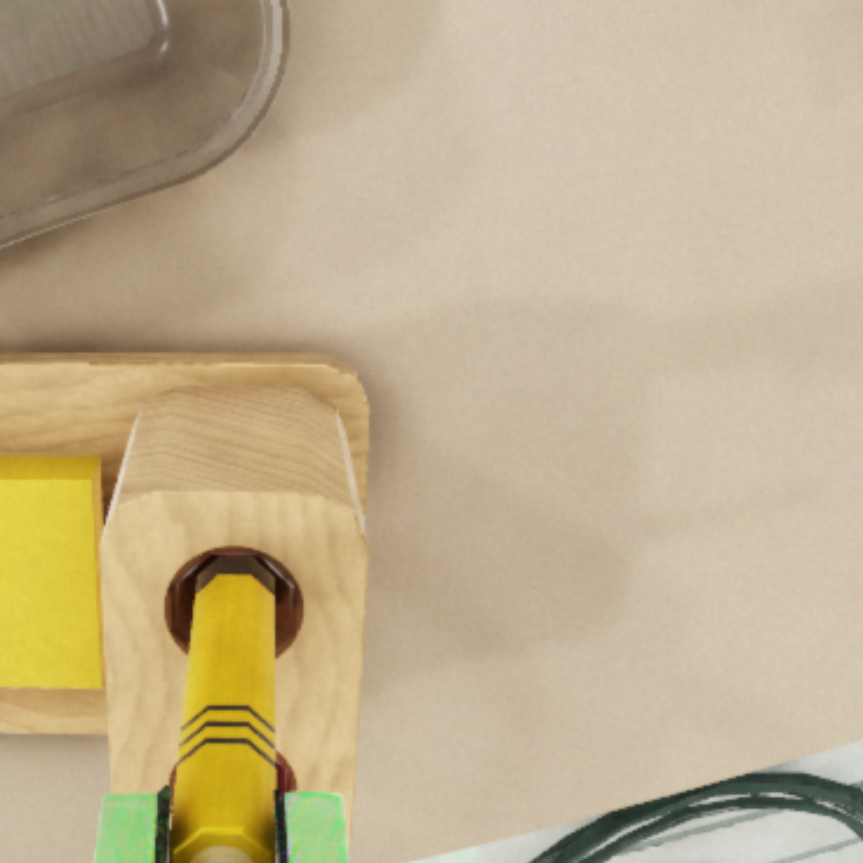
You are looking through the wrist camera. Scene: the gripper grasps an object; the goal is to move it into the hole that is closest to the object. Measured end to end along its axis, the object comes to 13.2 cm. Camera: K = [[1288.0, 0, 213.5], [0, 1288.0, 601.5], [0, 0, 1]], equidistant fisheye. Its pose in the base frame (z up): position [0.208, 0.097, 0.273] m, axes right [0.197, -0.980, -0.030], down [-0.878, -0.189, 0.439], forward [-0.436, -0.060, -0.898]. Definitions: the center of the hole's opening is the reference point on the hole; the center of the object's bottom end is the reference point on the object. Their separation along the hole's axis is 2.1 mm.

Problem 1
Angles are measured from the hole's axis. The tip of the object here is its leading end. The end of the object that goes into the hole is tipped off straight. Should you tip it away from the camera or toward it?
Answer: away
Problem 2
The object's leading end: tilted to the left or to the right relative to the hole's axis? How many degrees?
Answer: 0 degrees
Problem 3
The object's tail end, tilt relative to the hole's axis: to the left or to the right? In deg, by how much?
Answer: 0 degrees
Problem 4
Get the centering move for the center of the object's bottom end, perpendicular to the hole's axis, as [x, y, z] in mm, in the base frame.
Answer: [-5.2, -0.7, 0.0]
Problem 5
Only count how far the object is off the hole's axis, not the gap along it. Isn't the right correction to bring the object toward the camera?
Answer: No
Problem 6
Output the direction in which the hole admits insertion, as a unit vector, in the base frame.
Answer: [0.00, 0.00, -1.00]
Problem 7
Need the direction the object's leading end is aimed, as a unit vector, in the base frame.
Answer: [0.03, 0.00, -1.00]
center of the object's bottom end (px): (235, 588)
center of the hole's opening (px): (233, 610)
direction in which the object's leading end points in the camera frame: [0.04, -0.47, 0.88]
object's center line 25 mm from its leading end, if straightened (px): (233, 658)
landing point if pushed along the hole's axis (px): (236, 582)
